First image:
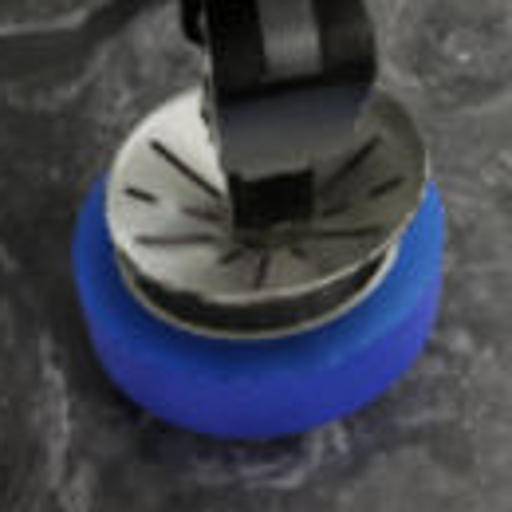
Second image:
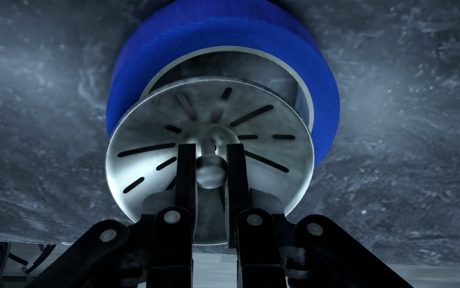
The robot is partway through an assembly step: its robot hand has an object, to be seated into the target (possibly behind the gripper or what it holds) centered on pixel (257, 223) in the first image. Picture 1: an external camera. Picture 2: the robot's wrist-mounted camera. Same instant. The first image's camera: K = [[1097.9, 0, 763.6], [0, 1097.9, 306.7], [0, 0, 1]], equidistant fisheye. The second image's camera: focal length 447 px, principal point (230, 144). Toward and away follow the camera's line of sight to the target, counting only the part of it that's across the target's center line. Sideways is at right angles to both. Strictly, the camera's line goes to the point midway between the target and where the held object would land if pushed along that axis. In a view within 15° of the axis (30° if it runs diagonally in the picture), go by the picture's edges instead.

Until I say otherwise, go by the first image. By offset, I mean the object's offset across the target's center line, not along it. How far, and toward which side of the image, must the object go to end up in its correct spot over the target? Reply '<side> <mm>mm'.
left 4.4mm

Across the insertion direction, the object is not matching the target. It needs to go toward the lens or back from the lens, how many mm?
Back from the lens, 7.1 mm.

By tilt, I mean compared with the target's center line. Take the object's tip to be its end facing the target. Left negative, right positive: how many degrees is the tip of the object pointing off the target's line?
3.8°
